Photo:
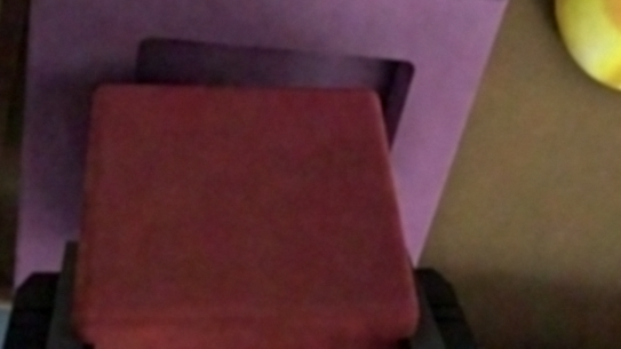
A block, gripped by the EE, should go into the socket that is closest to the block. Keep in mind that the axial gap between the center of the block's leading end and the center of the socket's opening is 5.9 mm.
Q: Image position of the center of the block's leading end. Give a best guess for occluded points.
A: (230, 182)
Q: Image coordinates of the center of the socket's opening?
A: (259, 155)
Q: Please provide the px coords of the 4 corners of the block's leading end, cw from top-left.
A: (95, 78), (377, 83), (344, 269), (98, 270)
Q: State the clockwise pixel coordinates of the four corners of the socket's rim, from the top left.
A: (139, 35), (418, 61), (359, 254), (113, 240)
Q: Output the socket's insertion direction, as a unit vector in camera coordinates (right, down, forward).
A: [-0.11, -0.59, 0.80]
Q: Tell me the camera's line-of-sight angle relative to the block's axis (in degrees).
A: 46°
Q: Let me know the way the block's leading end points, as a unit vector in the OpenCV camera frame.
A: [-0.10, -0.61, 0.78]
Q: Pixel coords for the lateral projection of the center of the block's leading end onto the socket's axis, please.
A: (261, 176)
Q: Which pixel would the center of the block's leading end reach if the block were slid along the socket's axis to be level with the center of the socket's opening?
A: (229, 160)
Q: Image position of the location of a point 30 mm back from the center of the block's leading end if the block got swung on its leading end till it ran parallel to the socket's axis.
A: (237, 307)
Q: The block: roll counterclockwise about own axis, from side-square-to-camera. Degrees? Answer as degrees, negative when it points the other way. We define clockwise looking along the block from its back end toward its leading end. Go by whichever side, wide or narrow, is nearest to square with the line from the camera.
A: -5
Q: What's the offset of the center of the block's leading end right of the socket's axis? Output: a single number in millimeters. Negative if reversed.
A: -5.7
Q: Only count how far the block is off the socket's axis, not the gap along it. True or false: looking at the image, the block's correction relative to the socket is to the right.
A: True
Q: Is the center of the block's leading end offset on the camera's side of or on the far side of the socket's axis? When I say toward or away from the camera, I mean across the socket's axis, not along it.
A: Far side
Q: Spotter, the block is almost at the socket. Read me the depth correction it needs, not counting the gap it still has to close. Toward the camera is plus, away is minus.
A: +0.9 mm
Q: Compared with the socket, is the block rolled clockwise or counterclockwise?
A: Counterclockwise
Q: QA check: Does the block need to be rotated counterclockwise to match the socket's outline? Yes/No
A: No
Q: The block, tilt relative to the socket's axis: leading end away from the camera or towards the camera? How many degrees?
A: Towards, 2°
